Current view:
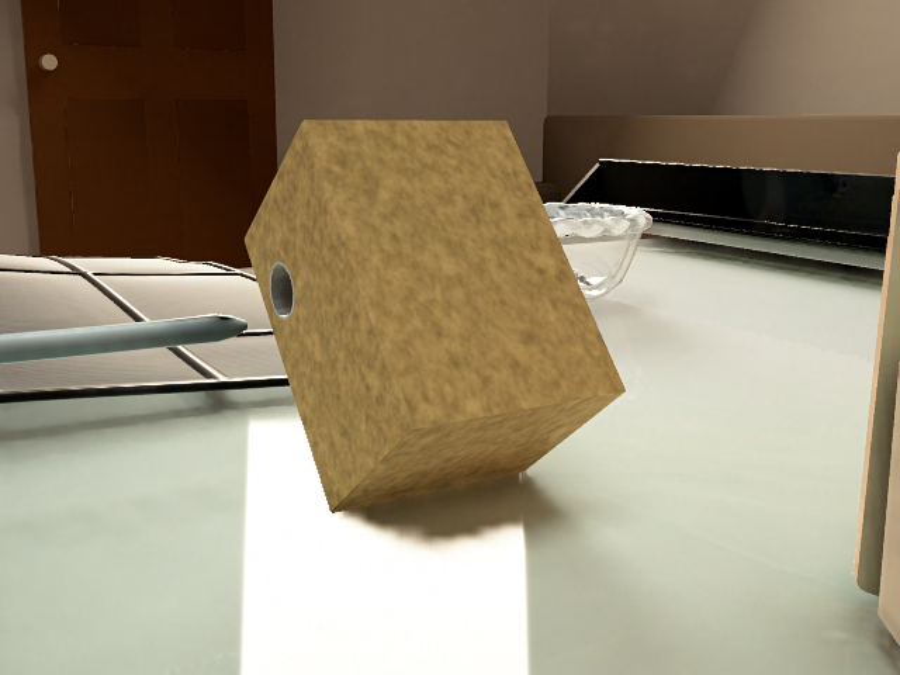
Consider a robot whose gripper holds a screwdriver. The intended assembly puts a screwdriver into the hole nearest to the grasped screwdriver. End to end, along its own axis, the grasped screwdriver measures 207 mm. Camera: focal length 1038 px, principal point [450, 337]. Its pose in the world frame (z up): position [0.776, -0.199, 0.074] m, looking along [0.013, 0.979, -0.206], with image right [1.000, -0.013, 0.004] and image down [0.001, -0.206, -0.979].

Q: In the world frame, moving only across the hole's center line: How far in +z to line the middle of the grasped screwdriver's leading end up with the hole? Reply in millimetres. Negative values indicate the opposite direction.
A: 5.5

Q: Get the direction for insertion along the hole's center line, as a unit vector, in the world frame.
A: [0.85, 0.53, 0.00]

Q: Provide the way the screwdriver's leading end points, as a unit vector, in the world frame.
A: [0.86, 0.50, -0.01]

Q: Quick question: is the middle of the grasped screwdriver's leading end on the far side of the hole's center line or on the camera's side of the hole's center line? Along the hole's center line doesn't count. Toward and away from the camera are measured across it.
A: Camera's side

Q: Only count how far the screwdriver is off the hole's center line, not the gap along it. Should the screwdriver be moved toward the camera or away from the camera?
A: away from the camera

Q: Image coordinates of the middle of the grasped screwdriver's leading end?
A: [246, 325]

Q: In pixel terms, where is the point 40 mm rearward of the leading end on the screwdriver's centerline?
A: [25, 346]

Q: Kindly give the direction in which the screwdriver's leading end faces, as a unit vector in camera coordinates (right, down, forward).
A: [0.86, -0.10, 0.51]

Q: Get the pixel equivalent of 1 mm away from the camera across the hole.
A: 2.0

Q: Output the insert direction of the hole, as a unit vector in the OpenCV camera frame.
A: [0.84, -0.11, 0.53]

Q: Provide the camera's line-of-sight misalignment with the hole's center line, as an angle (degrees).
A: 66.9°

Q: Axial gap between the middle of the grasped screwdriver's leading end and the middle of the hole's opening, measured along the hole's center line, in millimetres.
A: 9.0 mm

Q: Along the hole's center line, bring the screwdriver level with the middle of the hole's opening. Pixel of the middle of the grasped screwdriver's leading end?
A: [289, 320]
